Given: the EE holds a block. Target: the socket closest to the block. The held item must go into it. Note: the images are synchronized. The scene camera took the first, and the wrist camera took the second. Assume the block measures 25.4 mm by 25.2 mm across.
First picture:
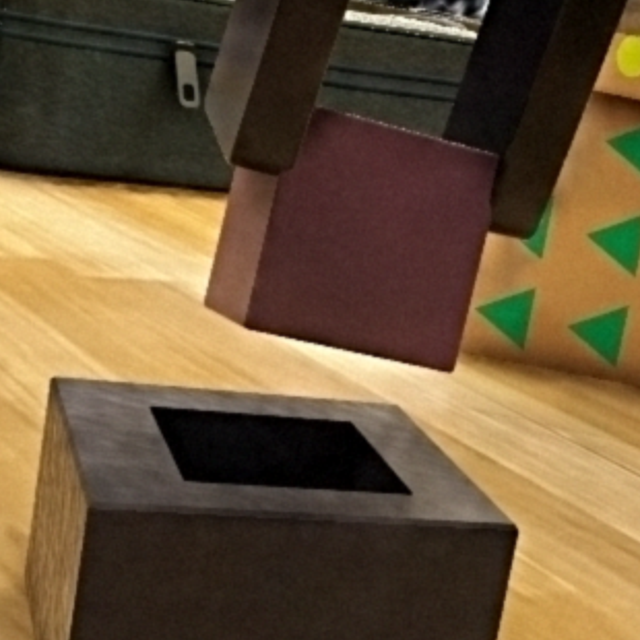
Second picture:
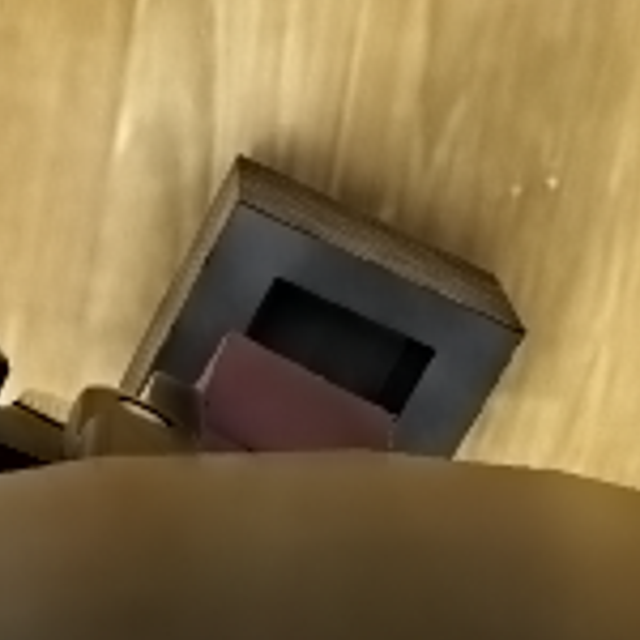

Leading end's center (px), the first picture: (322, 339)
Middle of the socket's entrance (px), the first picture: (275, 448)
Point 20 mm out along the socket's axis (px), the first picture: (303, 284)
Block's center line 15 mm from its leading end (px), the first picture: (351, 217)
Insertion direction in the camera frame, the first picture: [-0.18, 0.96, 0.20]
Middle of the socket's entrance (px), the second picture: (316, 388)
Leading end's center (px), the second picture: (270, 439)
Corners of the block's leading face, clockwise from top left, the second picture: (230, 326), (396, 415), (307, 543), (149, 461)
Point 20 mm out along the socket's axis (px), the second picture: (323, 447)
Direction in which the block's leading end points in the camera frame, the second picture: [0.14, -0.19, 0.97]
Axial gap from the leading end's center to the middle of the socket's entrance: 12.5 mm
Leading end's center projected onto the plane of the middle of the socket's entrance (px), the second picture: (268, 403)
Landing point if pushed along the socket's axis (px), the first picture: (306, 437)
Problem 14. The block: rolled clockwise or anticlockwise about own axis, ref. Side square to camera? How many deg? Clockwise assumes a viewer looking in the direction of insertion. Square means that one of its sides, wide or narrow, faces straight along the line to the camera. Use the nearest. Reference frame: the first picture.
16 deg anticlockwise
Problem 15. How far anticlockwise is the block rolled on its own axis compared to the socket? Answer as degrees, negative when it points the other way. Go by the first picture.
-1
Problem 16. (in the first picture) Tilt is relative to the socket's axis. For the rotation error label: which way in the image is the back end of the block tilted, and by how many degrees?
Right, 4°
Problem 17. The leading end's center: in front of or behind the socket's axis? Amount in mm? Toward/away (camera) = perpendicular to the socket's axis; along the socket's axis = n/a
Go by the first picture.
6.5 mm behind
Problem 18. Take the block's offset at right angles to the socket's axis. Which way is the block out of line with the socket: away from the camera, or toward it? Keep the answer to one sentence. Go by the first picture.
It is out of line away from the camera.
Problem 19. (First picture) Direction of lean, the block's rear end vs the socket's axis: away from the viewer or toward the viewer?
Away
